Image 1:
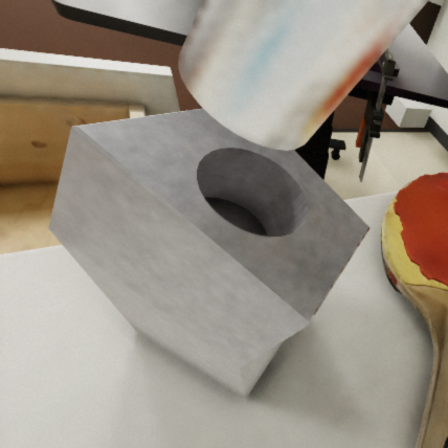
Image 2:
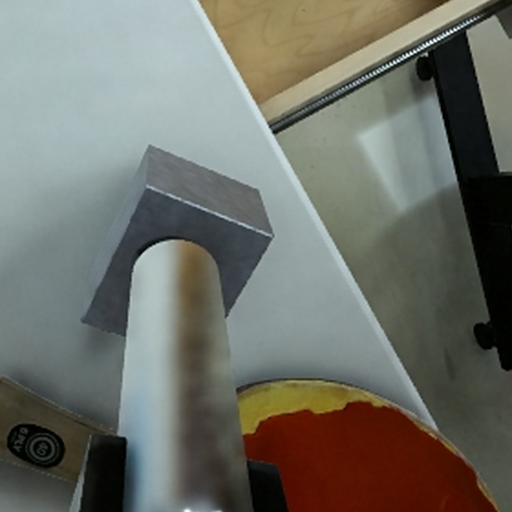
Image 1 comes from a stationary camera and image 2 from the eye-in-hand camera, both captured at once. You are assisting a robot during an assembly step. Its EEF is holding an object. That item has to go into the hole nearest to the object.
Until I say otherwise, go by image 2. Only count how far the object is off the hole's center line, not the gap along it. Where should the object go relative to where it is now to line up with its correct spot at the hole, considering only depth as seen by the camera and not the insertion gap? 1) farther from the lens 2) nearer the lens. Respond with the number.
1

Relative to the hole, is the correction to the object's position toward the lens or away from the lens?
Away from the lens

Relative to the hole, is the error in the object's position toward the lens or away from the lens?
Toward the lens

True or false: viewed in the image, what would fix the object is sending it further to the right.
False

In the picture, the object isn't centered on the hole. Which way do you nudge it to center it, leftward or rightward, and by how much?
Leftward, 2 mm

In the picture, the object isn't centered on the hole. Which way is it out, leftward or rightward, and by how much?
Rightward, 2 mm
